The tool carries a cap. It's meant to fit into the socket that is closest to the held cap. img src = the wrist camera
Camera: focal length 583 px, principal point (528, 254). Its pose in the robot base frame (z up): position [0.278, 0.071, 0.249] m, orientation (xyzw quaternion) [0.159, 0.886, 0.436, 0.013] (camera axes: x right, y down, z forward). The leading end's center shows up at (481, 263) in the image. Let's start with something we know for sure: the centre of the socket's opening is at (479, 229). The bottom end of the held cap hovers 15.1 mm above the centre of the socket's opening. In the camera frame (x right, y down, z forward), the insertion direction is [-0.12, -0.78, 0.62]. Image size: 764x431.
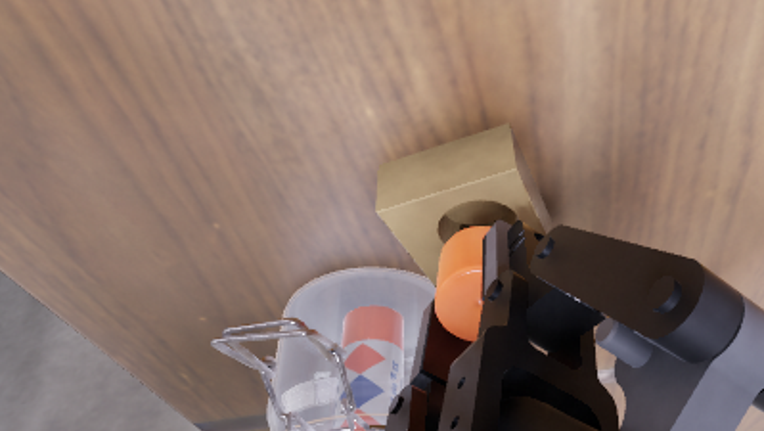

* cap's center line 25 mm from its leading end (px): (481, 307)
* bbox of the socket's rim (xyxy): [437, 200, 520, 255]
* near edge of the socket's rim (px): (476, 200)
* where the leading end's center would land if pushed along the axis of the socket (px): (479, 228)
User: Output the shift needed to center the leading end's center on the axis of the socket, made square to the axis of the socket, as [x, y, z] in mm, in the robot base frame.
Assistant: [0.0, 0.3, 0.0]
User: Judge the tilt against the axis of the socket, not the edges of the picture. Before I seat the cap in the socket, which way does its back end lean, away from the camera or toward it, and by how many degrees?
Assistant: Toward the camera, by 22 degrees.
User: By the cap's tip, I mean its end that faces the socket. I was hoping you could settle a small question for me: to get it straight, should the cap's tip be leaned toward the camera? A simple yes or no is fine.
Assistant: Yes
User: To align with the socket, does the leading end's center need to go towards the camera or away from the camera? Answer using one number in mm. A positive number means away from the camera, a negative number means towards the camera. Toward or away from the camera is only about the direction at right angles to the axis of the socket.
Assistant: 0.3
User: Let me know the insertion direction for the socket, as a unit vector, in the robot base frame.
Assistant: [0.00, 0.00, -1.00]
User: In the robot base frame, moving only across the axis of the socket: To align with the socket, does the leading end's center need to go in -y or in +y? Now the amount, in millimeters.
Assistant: +y, 0.3 mm
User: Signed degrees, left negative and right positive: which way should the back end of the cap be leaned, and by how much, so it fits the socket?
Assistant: +3°
